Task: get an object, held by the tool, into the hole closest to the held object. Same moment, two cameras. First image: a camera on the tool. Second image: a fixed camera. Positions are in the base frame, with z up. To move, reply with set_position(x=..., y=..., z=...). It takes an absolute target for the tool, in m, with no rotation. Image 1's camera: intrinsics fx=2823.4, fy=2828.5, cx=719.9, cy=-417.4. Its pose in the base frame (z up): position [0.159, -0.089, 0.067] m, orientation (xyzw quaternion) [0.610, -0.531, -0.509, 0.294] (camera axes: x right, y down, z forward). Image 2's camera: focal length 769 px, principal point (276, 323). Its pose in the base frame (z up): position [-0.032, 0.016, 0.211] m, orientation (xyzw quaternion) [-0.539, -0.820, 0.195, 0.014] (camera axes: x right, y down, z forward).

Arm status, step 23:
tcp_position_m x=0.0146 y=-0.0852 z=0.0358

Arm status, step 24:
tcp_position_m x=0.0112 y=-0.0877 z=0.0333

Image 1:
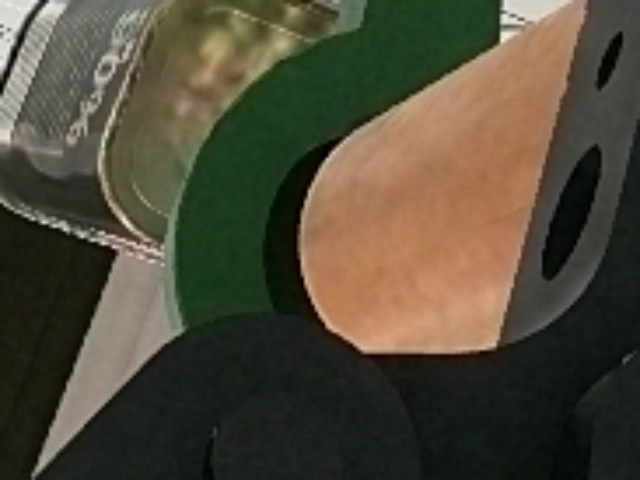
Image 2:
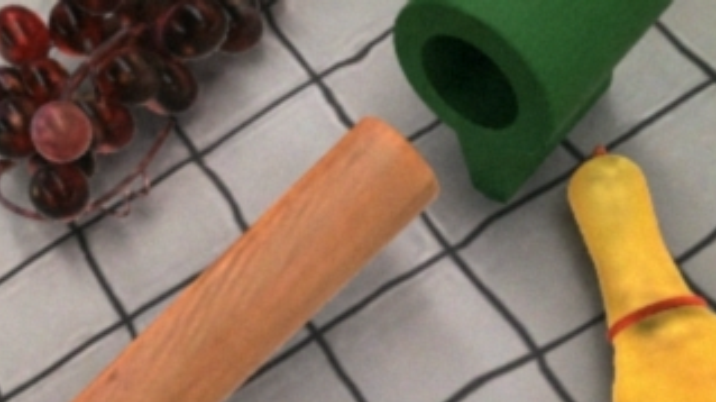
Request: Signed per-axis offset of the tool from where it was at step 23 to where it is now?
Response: x=-0.0034 y=-0.0025 z=-0.0025
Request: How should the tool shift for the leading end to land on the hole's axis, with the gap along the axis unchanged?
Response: set_position(x=0.0112, y=-0.0878, z=0.0332)
